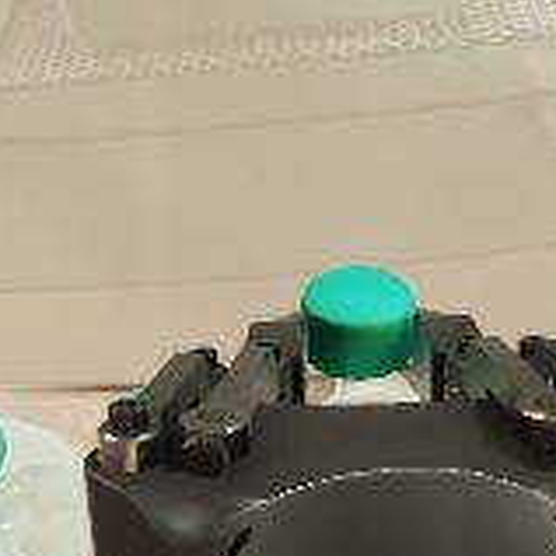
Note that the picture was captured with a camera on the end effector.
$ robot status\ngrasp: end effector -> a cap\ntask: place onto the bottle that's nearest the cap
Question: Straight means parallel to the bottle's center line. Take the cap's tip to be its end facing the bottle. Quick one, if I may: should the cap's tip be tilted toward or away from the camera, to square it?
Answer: Away
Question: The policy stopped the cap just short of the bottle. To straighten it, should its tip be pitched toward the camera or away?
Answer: Its tip should be pitched away from the camera.
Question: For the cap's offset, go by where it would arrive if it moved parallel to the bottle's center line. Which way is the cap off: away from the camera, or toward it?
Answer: toward
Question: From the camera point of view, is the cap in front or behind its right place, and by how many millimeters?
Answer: In front, 4 mm
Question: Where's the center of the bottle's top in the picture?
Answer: [372, 397]
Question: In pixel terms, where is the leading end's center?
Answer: [357, 345]
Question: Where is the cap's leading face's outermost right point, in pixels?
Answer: [414, 344]
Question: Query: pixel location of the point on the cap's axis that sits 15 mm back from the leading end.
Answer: [358, 301]
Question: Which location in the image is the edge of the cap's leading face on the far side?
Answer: [354, 313]
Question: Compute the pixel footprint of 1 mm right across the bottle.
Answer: 3.2
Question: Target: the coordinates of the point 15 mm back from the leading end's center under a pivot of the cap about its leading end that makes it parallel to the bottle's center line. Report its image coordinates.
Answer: [355, 315]
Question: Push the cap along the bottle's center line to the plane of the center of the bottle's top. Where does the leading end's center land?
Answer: [362, 409]
